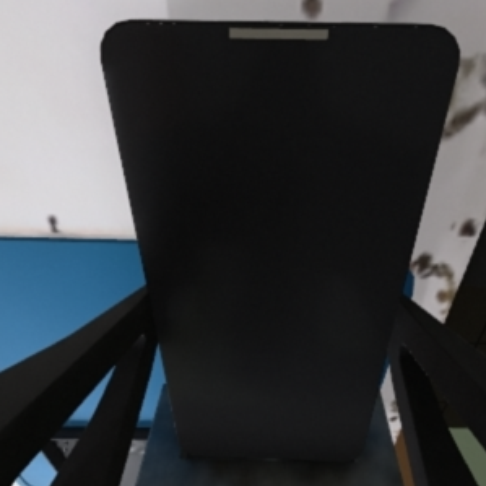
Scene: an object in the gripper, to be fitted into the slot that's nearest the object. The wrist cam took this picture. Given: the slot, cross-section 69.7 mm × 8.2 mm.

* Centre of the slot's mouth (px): (270,448)
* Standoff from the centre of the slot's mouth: 0.3 mm
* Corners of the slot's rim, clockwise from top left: (183,436), (357,438), (361,462), (178,459)
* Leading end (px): (270,448)
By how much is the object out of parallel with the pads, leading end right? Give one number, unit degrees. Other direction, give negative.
0
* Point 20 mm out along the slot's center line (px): (270,422)
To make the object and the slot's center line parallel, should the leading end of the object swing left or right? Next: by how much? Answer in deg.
0°
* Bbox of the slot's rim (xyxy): [178, 436, 361, 462]
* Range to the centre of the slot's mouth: 16.9 cm
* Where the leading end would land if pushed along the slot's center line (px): (270,449)
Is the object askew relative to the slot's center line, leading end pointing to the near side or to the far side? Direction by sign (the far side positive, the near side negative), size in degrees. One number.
-4
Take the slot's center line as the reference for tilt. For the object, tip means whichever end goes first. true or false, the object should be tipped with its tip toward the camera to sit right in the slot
false
